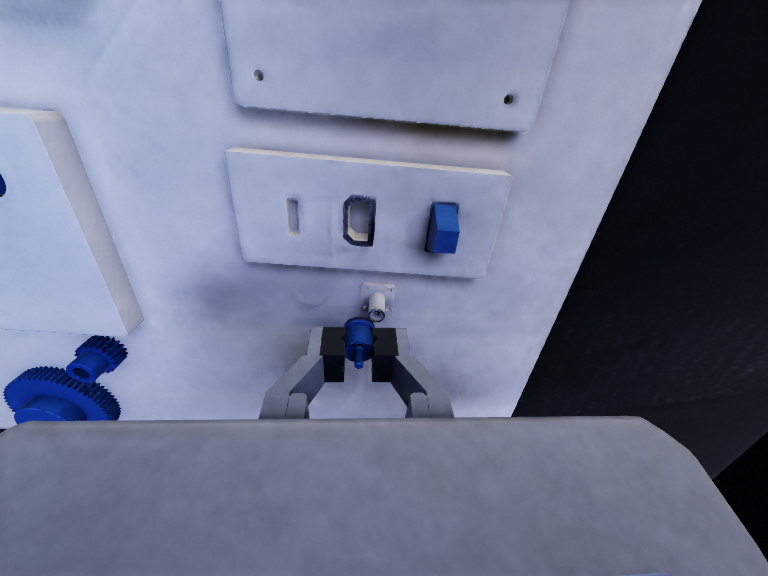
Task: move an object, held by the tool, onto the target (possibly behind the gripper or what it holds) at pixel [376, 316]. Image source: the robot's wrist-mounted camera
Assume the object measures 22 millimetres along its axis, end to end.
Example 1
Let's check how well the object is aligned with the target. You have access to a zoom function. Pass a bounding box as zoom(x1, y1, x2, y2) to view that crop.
zoom(280, 290, 400, 410)
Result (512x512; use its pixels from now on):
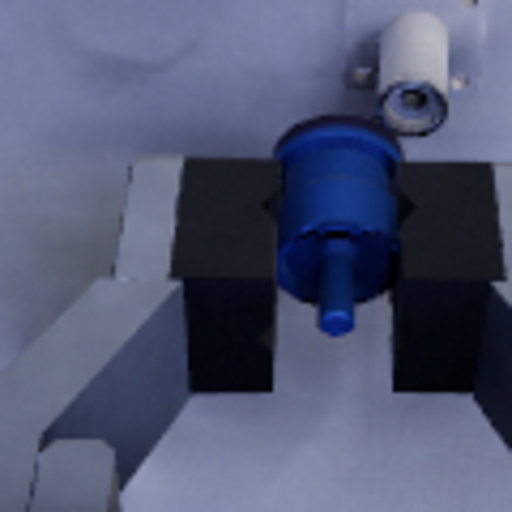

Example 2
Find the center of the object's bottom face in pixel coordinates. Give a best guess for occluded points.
(337,159)

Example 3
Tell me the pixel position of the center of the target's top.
(412,111)

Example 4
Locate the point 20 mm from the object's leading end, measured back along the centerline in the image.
(336,311)

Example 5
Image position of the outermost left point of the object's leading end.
(270,158)

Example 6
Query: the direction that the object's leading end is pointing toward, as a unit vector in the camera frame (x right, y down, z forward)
[-0.06, -0.63, 0.78]

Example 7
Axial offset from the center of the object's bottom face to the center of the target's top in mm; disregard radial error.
13.1 mm

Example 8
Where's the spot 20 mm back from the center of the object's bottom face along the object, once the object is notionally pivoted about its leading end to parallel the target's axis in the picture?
(322,293)

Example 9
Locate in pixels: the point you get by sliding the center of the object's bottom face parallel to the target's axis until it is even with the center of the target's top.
(345,87)

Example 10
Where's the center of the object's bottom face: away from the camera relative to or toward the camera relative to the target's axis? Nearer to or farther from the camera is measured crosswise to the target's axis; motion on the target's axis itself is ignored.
Toward

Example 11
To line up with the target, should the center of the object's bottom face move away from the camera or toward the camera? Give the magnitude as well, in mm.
Away, 2.7 mm

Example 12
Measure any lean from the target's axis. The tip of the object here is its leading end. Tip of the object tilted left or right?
Left

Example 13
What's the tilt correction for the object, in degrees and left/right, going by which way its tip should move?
4° right

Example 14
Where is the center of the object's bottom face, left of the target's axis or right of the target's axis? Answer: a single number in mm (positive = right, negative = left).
-7.8

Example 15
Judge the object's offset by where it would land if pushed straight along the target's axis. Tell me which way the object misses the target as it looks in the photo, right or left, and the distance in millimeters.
Left, 7.8 millimeters

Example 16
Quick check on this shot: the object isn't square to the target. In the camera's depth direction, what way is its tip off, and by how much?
Toward the camera, 7°

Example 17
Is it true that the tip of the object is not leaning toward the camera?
No
